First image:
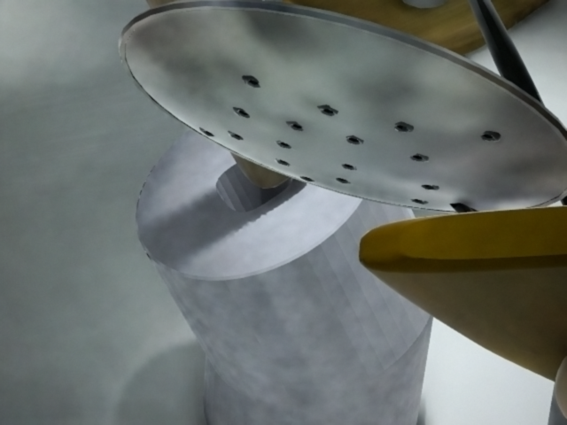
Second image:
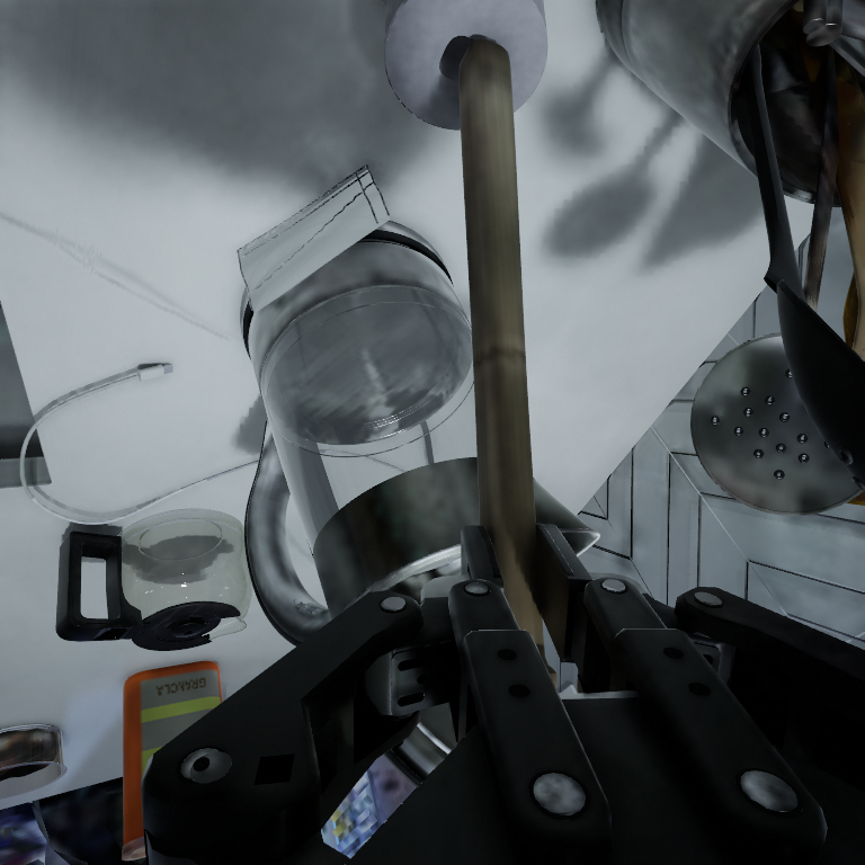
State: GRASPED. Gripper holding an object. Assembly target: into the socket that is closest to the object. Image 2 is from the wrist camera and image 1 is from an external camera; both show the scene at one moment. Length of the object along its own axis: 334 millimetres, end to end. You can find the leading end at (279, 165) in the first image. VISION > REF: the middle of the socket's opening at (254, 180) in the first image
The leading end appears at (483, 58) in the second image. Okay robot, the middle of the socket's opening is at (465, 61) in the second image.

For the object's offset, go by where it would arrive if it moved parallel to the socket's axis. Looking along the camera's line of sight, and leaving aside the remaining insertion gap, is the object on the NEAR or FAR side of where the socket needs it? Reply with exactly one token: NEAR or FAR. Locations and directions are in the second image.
NEAR
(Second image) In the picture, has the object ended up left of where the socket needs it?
No
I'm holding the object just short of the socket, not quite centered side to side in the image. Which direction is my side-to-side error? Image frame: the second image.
Rightward.
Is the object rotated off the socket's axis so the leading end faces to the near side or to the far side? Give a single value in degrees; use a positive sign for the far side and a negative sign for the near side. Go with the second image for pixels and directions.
-1
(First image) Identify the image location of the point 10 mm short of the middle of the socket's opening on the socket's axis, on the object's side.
(240, 154)
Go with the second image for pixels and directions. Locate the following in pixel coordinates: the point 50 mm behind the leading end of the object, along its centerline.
(488, 151)
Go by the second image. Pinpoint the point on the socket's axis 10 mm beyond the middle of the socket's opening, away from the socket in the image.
(465, 78)
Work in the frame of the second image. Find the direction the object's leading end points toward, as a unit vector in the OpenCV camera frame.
[0.00, -0.94, 0.35]
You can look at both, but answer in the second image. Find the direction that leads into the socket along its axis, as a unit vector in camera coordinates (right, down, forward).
[0.00, -0.93, 0.37]
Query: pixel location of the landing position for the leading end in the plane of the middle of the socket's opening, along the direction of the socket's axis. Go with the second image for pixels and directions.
(483, 51)
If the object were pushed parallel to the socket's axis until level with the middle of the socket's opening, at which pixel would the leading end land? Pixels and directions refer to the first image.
(284, 175)
